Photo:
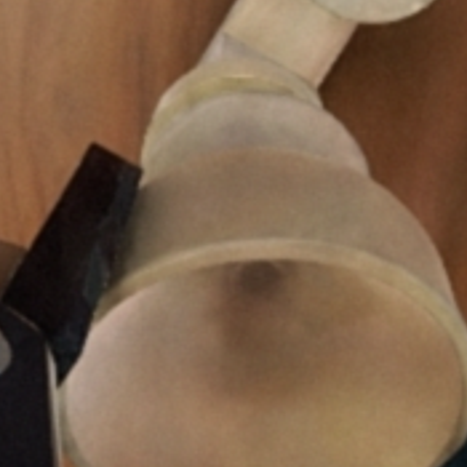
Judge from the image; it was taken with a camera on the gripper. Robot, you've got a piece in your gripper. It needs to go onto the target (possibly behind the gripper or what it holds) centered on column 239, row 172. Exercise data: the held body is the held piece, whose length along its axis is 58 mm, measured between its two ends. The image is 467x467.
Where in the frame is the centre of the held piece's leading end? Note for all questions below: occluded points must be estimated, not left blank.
(254, 197)
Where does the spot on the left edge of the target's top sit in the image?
(139, 174)
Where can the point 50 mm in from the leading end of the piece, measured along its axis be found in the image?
(262, 382)
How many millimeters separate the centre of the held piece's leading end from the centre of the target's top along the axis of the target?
16.0 mm
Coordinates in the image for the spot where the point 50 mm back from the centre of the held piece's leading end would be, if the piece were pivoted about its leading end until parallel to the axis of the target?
(264, 385)
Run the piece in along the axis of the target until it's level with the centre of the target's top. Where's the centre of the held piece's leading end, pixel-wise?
(252, 162)
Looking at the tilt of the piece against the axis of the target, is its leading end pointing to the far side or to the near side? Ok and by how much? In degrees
Far side, 1°
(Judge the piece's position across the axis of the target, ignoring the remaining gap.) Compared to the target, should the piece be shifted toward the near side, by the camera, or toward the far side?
Toward the far side, 2.0 mm.
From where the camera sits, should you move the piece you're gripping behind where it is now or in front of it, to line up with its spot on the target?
Behind
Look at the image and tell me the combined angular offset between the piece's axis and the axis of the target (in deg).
1°
